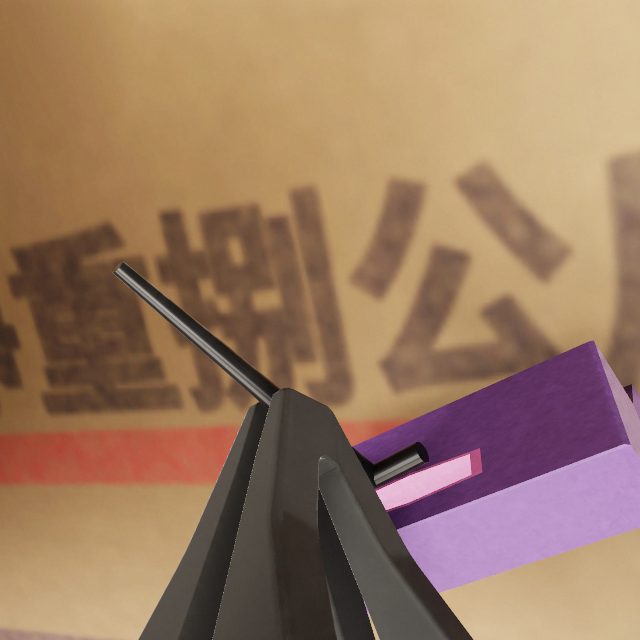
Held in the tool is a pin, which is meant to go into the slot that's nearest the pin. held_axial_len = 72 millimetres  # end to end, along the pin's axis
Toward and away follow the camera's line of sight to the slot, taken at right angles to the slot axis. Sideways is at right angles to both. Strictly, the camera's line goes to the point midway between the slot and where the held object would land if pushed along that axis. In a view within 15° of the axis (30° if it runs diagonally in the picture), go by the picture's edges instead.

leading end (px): (376, 485)
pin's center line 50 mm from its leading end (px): (210, 344)
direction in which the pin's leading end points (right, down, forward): [0.66, 0.62, 0.42]
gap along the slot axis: 2.9 mm
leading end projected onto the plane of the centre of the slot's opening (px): (383, 493)
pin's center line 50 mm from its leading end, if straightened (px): (231, 322)

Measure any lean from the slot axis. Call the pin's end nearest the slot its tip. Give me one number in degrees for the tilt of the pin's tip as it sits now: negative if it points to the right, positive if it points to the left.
-7°

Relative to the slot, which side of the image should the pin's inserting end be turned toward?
Left

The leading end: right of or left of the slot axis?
left

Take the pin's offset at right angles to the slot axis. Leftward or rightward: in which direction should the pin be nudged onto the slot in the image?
Rightward

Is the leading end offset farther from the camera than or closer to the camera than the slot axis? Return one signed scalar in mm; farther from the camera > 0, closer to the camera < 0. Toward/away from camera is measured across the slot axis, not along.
4.7

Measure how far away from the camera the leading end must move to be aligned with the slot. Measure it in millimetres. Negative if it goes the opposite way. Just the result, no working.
-4.7

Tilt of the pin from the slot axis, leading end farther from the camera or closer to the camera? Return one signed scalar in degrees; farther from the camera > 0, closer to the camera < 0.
1
